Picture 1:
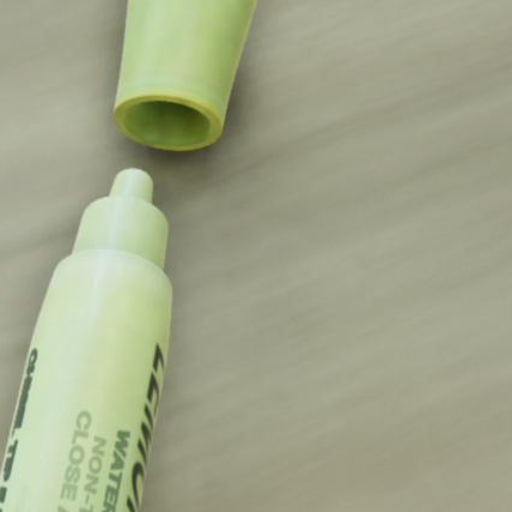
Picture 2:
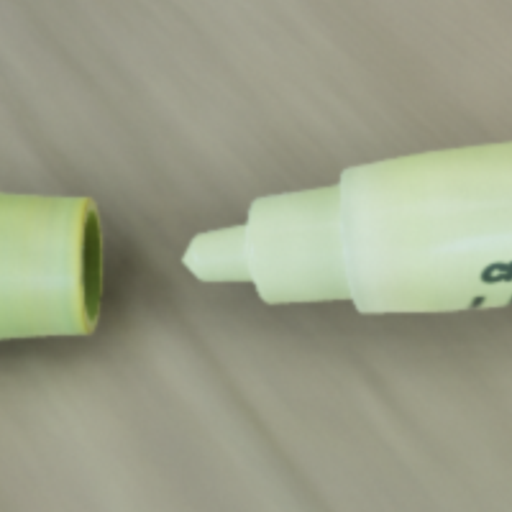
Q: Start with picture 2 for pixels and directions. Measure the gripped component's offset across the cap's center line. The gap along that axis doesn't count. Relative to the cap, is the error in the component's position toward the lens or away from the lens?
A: Toward the lens
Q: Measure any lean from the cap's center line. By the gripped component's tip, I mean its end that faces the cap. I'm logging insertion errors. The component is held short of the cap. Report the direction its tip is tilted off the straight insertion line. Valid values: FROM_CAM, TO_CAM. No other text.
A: FROM_CAM
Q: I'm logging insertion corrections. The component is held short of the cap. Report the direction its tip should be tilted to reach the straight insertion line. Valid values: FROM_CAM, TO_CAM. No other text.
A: TO_CAM
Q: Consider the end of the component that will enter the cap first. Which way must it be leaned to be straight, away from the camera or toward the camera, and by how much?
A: Toward the camera, 12°
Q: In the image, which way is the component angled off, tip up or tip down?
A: Tip down
